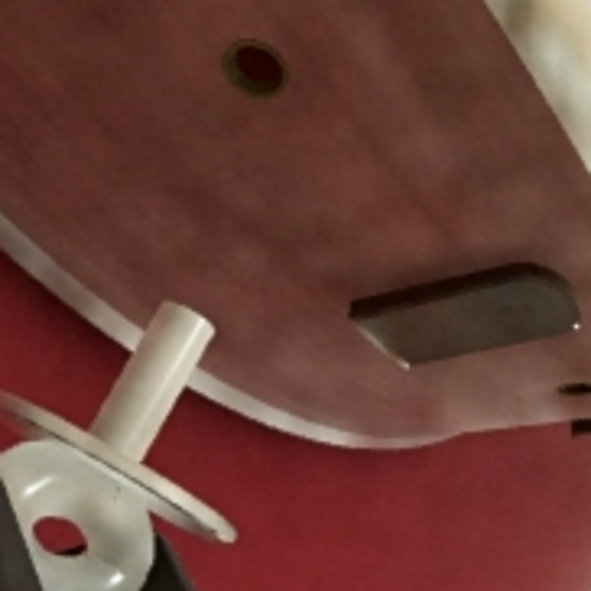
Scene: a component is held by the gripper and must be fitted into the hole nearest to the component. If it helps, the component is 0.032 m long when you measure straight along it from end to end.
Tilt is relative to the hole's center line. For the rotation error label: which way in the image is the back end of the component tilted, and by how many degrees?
Left, 3°
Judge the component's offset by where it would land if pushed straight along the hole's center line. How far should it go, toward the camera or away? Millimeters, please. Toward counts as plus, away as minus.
+2.9 mm
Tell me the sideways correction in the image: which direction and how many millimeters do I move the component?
Left, 5.2 mm
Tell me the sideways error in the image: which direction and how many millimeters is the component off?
Right, 5.2 mm
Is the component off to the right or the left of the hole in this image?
The right
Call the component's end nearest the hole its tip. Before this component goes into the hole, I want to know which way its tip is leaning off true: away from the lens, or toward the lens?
Toward the lens
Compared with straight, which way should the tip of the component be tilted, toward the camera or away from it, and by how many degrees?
Away from the camera, 22°
